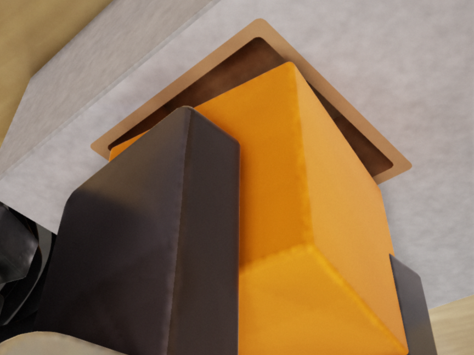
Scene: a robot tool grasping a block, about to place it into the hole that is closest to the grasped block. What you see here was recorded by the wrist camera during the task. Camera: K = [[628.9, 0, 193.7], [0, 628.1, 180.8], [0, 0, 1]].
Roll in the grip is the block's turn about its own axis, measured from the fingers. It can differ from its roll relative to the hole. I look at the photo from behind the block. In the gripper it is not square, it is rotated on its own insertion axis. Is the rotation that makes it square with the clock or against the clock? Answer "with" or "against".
against
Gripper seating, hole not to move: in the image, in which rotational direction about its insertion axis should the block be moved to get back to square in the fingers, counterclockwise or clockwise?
Counterclockwise
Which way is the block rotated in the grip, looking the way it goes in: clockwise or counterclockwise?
clockwise
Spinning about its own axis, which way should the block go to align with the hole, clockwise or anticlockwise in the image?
It should go anticlockwise.
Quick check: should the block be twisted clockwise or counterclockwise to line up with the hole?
counterclockwise
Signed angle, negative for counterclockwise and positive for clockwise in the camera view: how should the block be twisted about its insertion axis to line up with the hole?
-11°
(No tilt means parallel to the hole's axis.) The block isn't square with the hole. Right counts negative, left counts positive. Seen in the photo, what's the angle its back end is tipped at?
-4°
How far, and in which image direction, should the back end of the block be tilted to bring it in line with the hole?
4° to the left
